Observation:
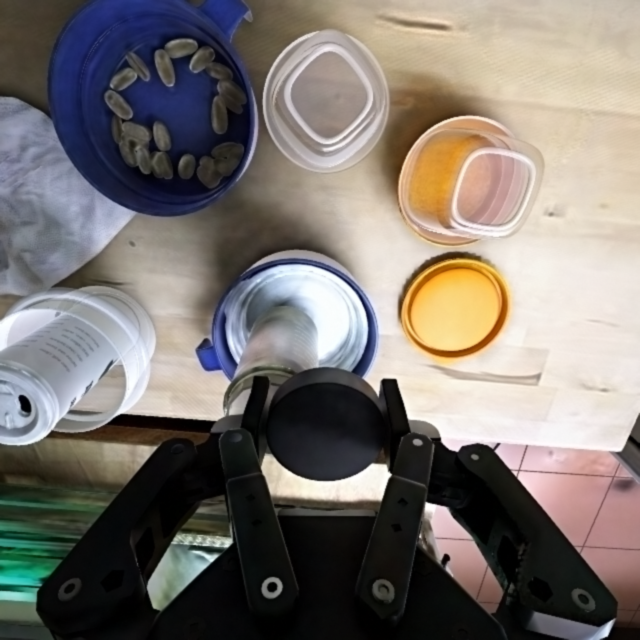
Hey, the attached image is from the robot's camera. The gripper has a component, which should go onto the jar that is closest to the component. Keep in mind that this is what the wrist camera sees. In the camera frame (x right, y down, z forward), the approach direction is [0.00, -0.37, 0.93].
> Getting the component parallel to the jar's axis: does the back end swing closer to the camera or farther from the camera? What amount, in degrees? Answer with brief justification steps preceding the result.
Leading end at (325, 417)
10 mm back along its center line: (325, 431)
If it were straight, that would be at (325, 431)
The difference has a component of 0.0 px closer to the camera
At about 2.0 px/mm, that's 0.0 / 2.0 = 0.0 mm
Its back end leans asin(0.0 / 10) = 0° that way
So: 0°

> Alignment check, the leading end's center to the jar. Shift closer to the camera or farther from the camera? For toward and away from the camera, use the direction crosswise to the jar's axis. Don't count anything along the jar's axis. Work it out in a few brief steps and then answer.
Leading end at (325, 417), jar at (269, 420)
Gap along the axis ≈ 16.7 mm
Pushed straight on, it lands at (324, 396)
Its miss has a component of 28.3 px closer to the camera
Scale that way ≈ 1.76 px/mm
Offset = 28.3 / 1.76 = 16.1 mm
So: Farther

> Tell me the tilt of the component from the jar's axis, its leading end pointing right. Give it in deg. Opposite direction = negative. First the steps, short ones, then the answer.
Leading end at (325, 417)
10 mm back along its center line: (325, 431)
If it were straight, that would be at (325, 431)
The difference has a component of 0.3 px left
At about 2.4 px/mm, that's 0.3 / 2.4 = 0.1 mm
Its back end leans asin(0.1 / 10) = 1° that way, so its leading end points right
So: 1

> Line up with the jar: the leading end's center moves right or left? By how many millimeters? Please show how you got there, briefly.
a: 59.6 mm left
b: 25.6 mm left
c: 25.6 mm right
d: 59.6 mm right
Leading end at (325, 417), jar at (269, 420)
Gap along the axis ≈ 16.7 mm
Pushed straight on, it lands at (324, 396)
Its miss has a component of 53.0 px right
Scale that way ≈ 2.07 px/mm
Offset = 53.0 / 2.07 = 25.6 mm
So: b

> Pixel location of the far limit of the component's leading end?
(320, 462)

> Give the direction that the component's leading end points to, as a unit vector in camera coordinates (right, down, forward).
[0.01, -0.37, 0.93]

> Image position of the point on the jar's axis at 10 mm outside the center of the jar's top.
(267, 433)

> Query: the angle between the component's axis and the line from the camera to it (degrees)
35°

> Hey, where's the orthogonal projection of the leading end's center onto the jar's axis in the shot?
(265, 443)
